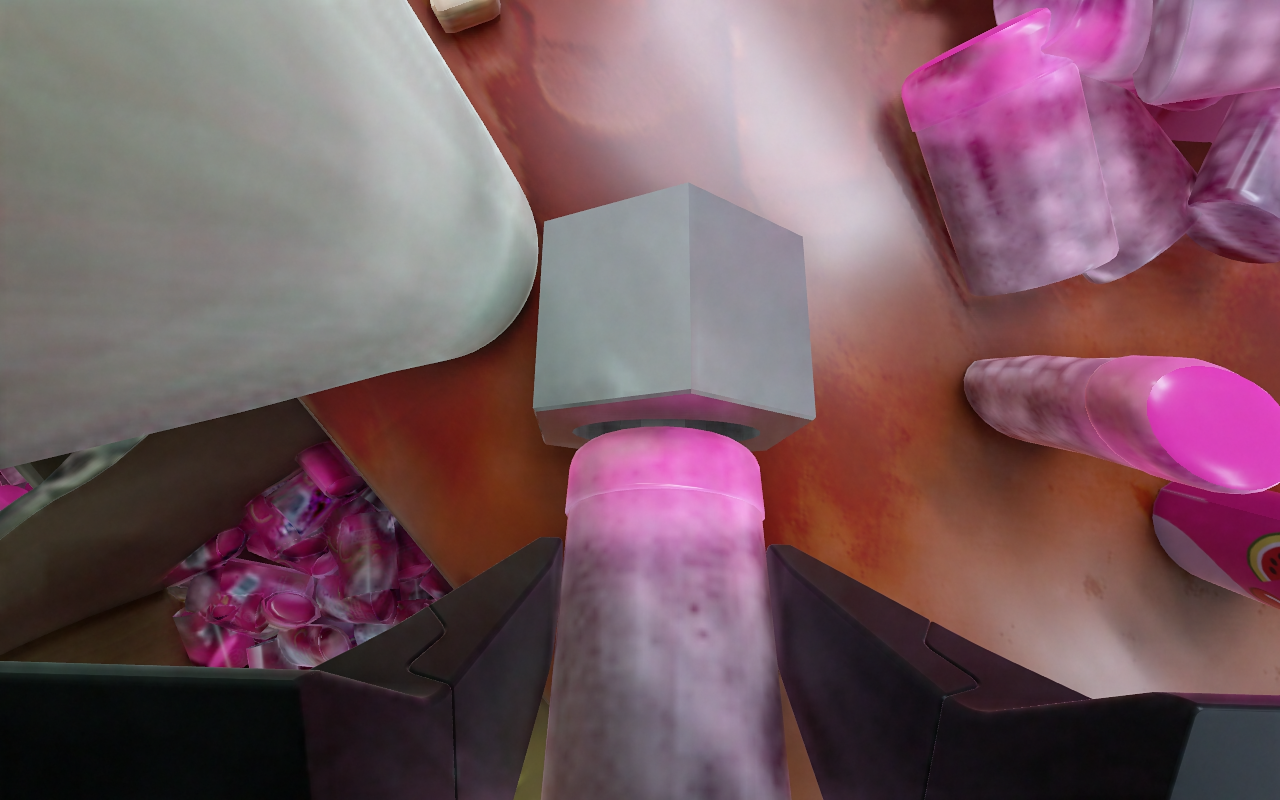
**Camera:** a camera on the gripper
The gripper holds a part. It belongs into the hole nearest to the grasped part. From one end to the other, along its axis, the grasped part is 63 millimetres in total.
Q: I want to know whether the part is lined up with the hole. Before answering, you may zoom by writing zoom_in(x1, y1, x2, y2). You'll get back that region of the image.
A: zoom_in(280, 180, 900, 800)
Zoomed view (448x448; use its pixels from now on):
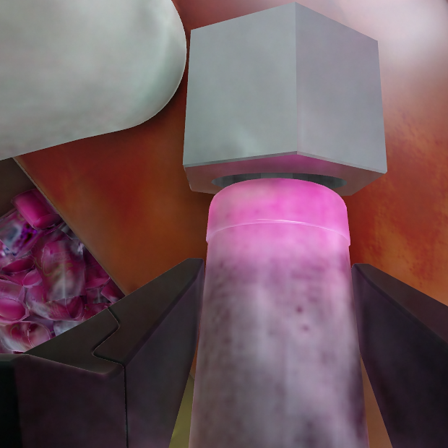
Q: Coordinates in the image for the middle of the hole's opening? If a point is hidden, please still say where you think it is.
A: [279, 183]
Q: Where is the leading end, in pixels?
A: [277, 194]
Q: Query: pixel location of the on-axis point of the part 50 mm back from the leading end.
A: [279, 397]
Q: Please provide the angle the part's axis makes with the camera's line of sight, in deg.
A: 58°
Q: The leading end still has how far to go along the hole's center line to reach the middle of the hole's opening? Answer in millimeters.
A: 5 mm
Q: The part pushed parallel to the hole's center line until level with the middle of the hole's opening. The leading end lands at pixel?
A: [277, 177]
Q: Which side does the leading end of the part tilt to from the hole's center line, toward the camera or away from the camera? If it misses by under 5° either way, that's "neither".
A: away
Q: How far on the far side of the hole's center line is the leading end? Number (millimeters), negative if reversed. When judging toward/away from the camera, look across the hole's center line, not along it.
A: -7
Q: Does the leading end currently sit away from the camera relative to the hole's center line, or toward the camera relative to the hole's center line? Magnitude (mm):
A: toward, 7 mm
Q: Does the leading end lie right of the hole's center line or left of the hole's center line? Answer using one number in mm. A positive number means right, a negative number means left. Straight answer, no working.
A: 0
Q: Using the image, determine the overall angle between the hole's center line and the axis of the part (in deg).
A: 21°
